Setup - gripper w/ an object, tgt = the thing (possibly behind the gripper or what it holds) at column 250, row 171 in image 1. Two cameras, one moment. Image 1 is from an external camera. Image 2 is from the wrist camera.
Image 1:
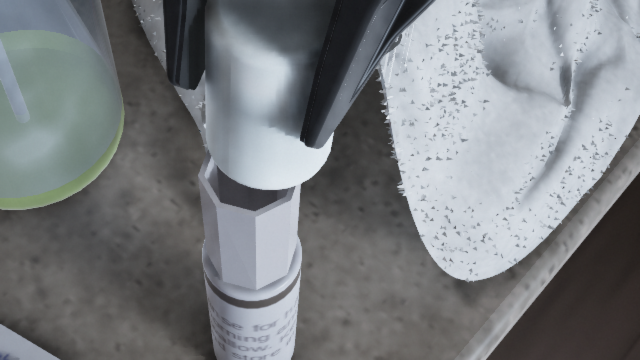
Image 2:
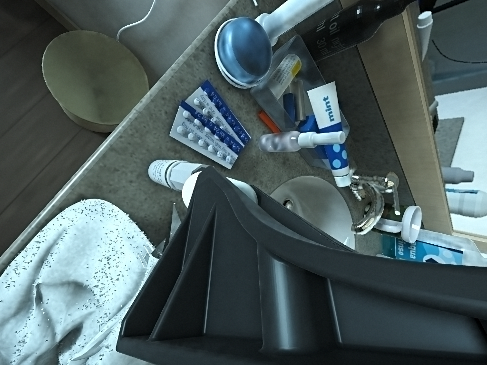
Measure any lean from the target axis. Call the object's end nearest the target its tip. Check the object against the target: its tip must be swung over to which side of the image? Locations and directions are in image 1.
Right
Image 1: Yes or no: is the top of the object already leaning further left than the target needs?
no
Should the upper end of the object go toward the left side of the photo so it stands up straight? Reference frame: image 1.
Yes
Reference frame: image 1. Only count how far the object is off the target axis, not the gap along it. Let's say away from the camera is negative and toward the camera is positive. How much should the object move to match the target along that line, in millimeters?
+7 mm
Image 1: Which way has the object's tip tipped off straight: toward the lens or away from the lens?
Toward the lens, by 4°.
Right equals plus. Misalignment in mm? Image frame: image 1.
4 mm
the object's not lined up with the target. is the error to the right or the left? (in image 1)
to the right
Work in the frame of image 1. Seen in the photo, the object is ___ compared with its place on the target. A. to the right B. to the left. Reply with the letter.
A
